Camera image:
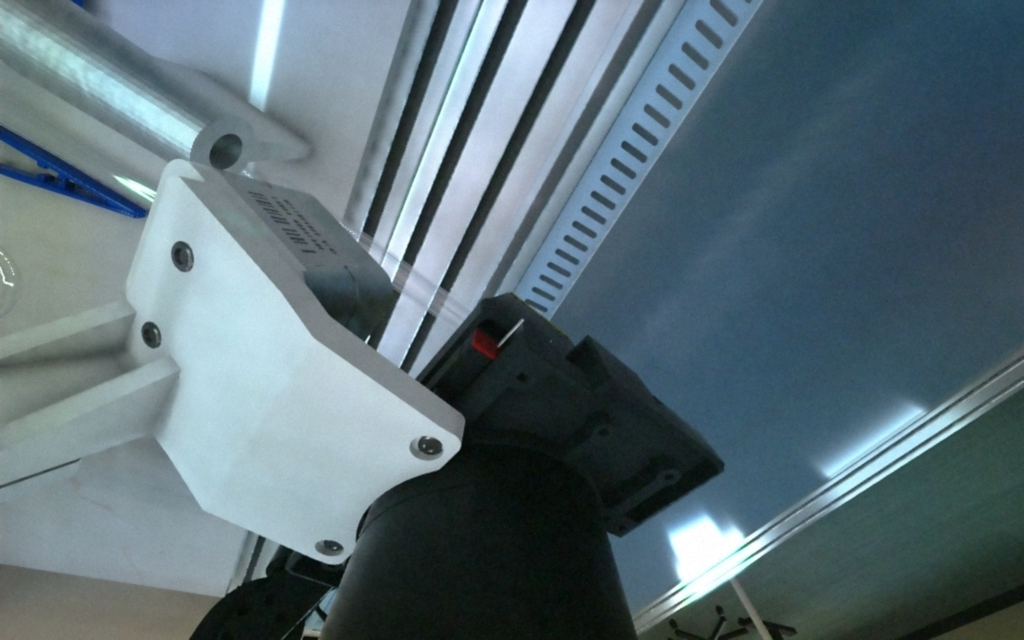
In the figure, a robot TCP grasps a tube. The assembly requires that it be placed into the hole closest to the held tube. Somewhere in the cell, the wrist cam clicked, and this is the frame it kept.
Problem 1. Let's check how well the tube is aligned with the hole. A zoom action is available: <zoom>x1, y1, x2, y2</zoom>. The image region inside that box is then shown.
<zoom>160, 80, 300, 220</zoom>
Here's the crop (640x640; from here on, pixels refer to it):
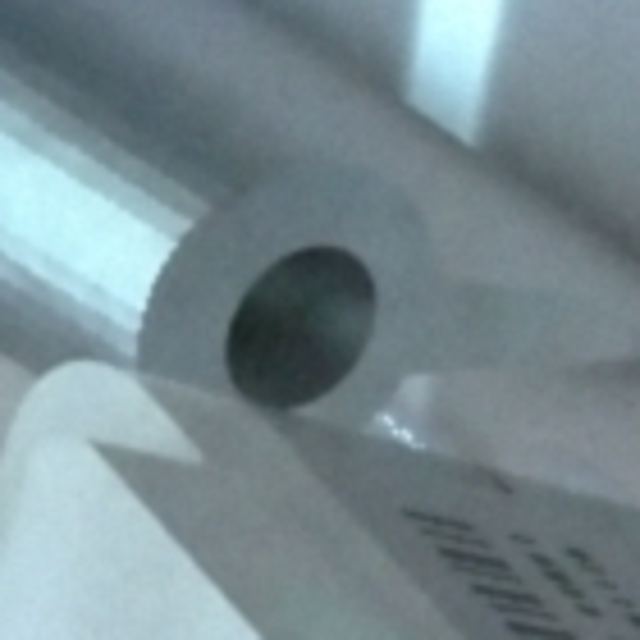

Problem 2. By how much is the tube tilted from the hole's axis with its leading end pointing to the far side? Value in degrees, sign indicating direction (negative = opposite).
0

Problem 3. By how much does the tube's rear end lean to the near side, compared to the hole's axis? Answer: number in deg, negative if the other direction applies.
0

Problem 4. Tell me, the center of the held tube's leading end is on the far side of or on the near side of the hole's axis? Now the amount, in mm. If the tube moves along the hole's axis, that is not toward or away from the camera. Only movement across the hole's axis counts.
2.2 mm to the near side

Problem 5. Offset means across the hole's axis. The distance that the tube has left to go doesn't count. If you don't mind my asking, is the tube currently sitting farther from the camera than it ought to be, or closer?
closer

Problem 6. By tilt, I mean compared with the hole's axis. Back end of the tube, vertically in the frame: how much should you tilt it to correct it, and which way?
3°, up

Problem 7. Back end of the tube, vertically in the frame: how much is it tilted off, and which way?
3°, down
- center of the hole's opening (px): [304, 330]
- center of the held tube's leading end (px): [522, 495]
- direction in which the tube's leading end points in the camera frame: [-0.76, -0.56, -0.31]
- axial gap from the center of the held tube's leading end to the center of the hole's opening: 20.4 mm
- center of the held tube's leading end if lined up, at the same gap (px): [546, 482]
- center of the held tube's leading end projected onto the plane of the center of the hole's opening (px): [274, 340]
